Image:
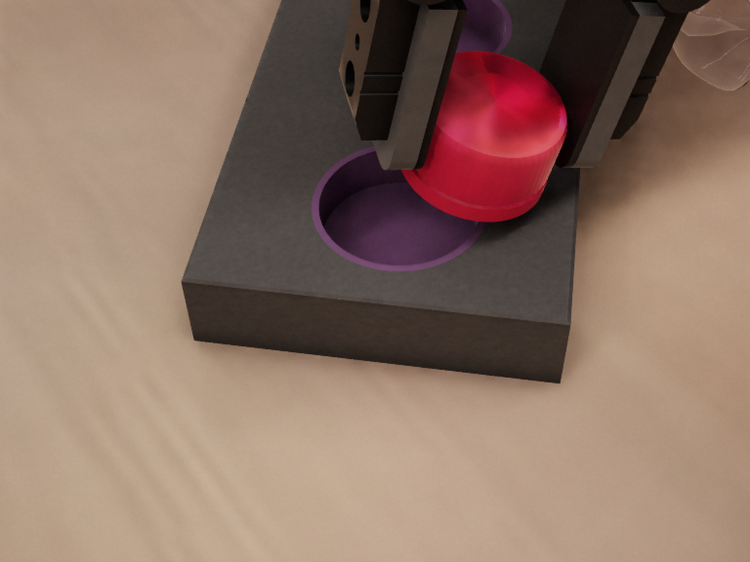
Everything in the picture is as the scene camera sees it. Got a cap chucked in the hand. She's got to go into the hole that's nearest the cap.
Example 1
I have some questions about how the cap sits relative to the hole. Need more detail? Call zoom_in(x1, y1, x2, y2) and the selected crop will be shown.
zoom_in(230, 0, 690, 460)
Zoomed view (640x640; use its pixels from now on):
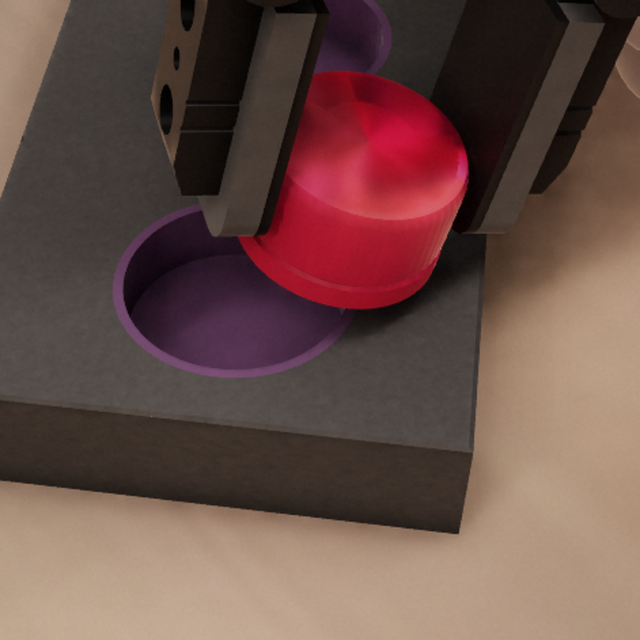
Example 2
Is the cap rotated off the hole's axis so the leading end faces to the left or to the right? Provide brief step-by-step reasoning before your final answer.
Leading end at (336,228)
10 mm back along its center line: (355,178)
If it were straight, that would be at (339,175)
The difference has a component of 15.9 px to the right
At about 7.3 px/mm, that's 15.9 / 7.3 = 2.2 mm
Its rear end leans asin(2.2 / 10) = 13° that way, so its leading end points to the left
Answer: Left
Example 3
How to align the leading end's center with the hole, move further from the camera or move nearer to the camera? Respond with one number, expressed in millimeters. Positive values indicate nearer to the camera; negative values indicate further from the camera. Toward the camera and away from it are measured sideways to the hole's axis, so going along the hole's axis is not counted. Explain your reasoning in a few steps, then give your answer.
Leading end at (336,228), hole at (235,284)
Gap along the axis ≈ 8.7 mm
Pushed straight in, it lands at (333,272)
Its miss has a component of 15.1 px further from the camera
Scale that way ≈ 4.86 px/mm
Offset = 15.1 / 4.86 = 3.1 mm
Answer: +3.1
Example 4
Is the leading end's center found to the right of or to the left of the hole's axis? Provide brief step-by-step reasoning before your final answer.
Leading end at (336,228), hole at (235,284)
Gap along the axis ≈ 8.7 mm
Pushed straight in, it lands at (333,272)
Its miss has a component of 97.5 px to the right
Scale that way ≈ 6.86 px/mm
Offset = 97.5 / 6.86 = 14.2 mm
Answer: Right
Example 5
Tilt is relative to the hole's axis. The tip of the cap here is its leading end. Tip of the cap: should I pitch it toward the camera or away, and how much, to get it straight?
Toward, 2°
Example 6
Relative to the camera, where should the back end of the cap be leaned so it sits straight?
Away from the camera
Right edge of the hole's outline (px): (350,287)
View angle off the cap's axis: 47°
